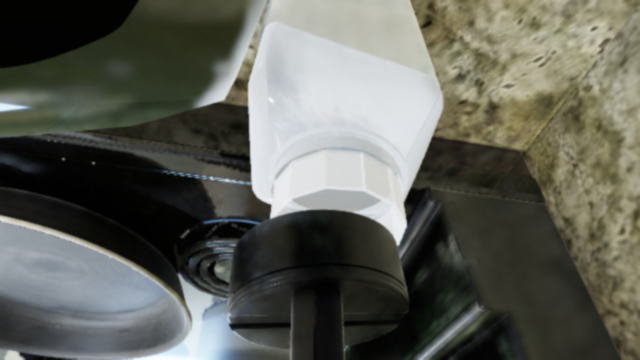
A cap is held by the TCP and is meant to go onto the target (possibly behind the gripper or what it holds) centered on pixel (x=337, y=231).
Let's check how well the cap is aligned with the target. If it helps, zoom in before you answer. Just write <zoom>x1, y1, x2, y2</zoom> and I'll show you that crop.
<zoom>180, 50, 490, 360</zoom>
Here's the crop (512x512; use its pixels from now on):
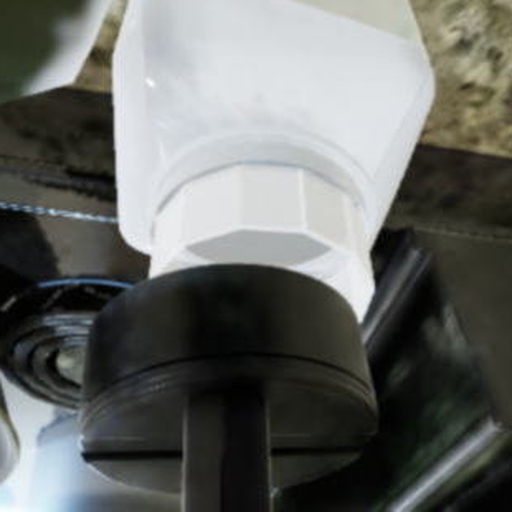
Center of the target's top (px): [260, 299]
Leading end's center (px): [223, 342]
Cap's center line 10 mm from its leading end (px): [226, 388]
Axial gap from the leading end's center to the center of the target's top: 11.0 mm
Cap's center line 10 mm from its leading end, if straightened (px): [222, 387]
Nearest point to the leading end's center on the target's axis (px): [260, 343]
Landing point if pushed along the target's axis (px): [225, 298]
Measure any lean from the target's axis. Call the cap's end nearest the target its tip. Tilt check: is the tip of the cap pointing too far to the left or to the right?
left
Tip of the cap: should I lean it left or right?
Right.
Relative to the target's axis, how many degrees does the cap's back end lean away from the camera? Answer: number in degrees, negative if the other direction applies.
1
